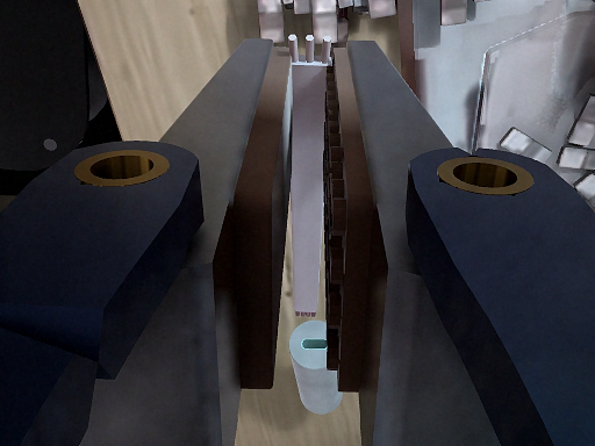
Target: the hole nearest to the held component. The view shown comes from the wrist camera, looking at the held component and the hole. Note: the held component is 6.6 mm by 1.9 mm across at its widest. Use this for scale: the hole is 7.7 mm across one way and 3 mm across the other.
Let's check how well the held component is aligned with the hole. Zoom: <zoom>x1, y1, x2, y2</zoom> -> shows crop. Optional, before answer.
<zoom>250, 250, 380, 380</zoom>
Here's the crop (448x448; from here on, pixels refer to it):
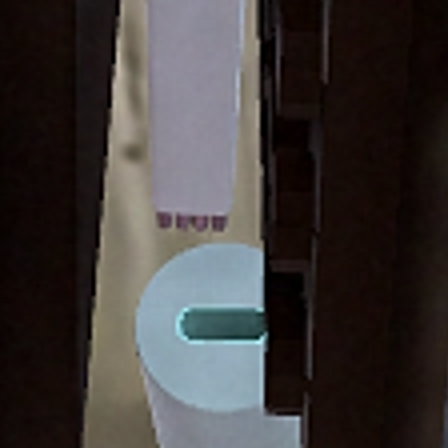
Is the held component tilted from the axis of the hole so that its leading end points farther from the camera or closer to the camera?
farther
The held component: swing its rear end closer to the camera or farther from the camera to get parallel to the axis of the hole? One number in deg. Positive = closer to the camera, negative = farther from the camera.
-3.4
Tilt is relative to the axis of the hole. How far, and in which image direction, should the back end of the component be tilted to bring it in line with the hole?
3.3° to the left
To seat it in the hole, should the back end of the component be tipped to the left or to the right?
left
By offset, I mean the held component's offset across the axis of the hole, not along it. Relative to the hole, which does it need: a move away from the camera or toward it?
toward
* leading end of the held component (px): (191, 223)
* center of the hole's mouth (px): (223, 324)
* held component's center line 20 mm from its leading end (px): (193, 133)
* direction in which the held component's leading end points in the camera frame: [0.01, 0.47, 0.88]
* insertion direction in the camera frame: [0.07, 0.51, 0.86]
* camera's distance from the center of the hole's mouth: 20.7 cm
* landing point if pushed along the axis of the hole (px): (203, 301)
